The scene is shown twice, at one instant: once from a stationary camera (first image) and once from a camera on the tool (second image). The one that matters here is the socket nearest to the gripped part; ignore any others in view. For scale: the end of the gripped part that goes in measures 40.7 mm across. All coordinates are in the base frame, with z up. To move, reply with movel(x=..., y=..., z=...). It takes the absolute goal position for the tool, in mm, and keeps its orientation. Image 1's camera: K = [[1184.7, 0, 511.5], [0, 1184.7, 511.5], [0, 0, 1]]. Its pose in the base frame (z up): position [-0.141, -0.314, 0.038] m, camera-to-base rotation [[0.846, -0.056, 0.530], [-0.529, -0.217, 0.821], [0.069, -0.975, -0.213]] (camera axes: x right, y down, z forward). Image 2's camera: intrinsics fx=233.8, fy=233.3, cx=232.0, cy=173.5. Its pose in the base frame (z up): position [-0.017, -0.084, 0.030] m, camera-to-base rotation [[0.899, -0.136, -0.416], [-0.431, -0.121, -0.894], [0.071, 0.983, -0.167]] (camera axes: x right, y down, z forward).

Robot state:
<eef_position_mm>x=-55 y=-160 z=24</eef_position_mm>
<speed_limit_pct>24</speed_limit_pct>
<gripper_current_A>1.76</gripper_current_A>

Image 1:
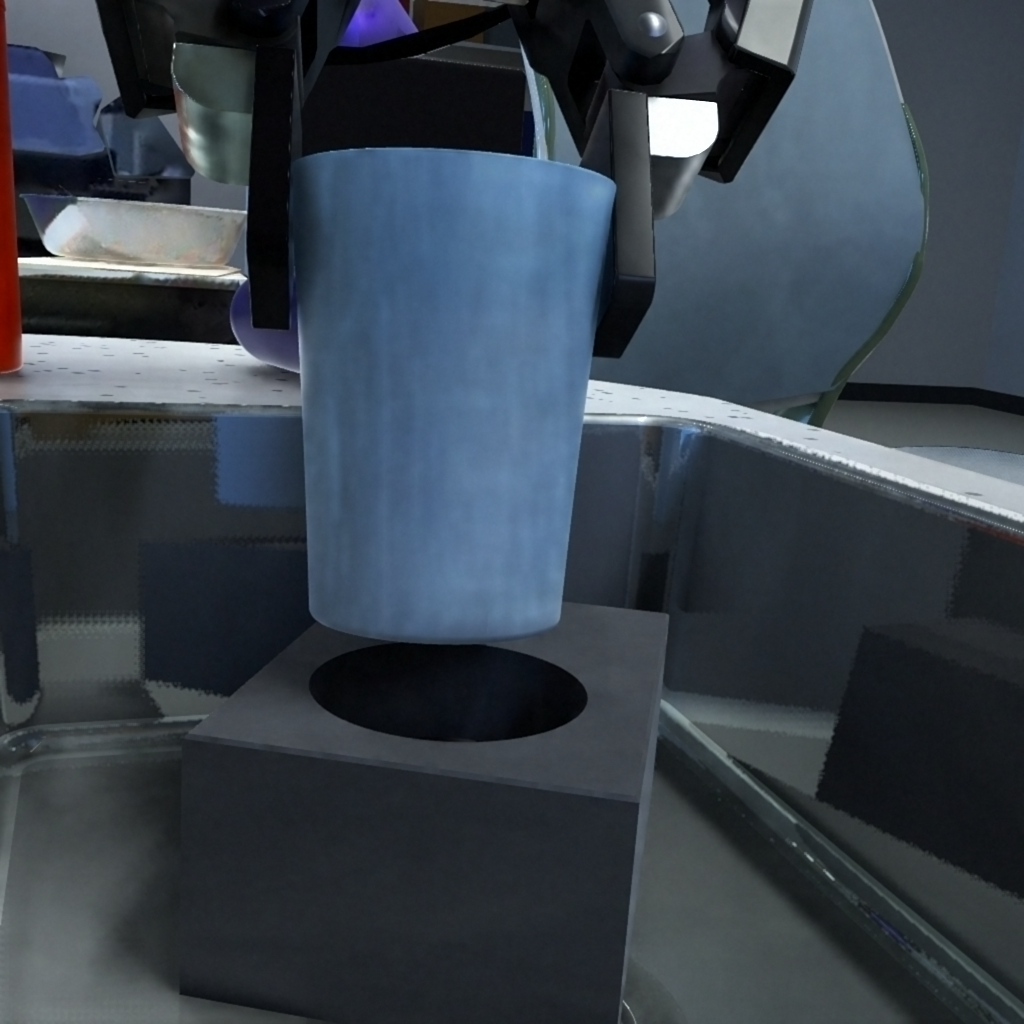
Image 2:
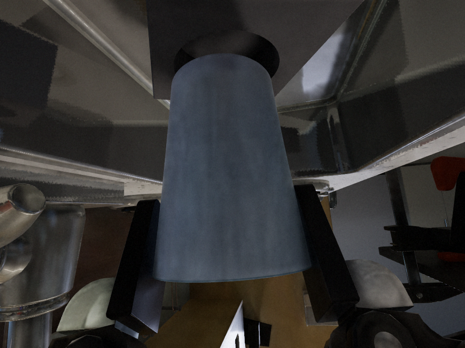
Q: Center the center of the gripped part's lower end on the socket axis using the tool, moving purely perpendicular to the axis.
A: movel(x=-54, y=-164, z=24)
